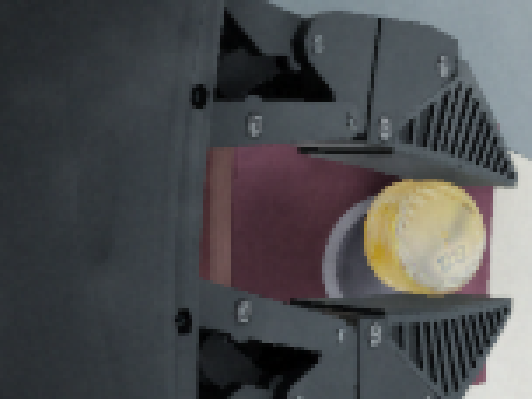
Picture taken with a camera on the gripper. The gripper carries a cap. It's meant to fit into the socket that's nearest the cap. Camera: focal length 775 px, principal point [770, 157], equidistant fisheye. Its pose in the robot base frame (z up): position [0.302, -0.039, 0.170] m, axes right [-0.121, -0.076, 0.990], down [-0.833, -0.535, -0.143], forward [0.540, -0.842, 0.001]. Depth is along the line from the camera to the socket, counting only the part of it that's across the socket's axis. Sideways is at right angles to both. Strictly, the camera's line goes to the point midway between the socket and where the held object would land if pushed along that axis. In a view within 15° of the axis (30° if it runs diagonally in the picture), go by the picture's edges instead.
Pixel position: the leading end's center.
[410, 235]

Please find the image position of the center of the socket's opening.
[387, 264]

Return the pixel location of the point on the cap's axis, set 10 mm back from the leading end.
[429, 237]

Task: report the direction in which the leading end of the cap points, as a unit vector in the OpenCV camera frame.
[-0.85, 0.04, 0.53]

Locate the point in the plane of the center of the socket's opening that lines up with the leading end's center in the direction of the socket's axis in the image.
[399, 231]

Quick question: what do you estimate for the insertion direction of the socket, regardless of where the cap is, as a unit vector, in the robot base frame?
[0.51, -0.38, -0.77]

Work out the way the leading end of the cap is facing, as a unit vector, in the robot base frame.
[0.36, -0.40, -0.84]

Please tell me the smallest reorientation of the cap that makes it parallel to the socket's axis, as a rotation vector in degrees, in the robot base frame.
[-1, -9, 4]

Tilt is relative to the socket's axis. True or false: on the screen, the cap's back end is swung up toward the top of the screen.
True

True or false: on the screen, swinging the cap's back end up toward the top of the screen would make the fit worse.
True
